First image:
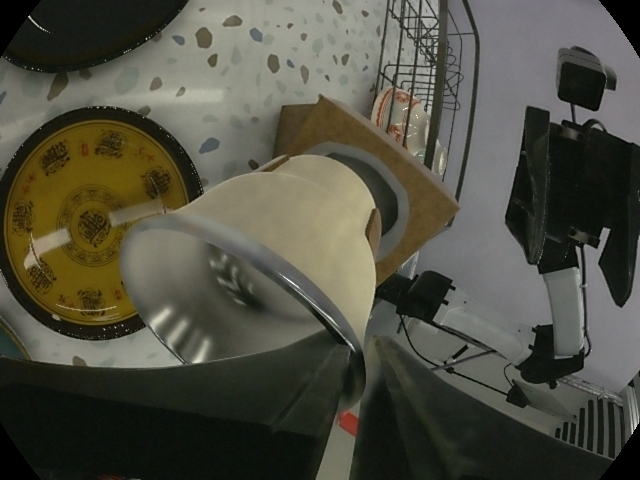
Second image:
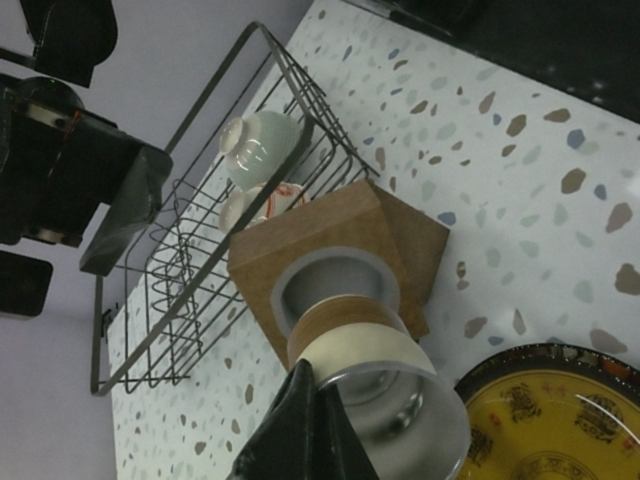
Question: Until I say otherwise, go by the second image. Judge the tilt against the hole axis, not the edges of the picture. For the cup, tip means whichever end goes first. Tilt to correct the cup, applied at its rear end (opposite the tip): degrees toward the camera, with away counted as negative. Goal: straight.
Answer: -8°
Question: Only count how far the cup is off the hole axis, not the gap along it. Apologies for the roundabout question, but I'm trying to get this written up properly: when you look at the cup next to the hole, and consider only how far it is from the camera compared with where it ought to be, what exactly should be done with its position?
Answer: Move it closer to the camera
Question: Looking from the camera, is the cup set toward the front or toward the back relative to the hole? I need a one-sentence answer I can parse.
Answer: It is set toward the back.
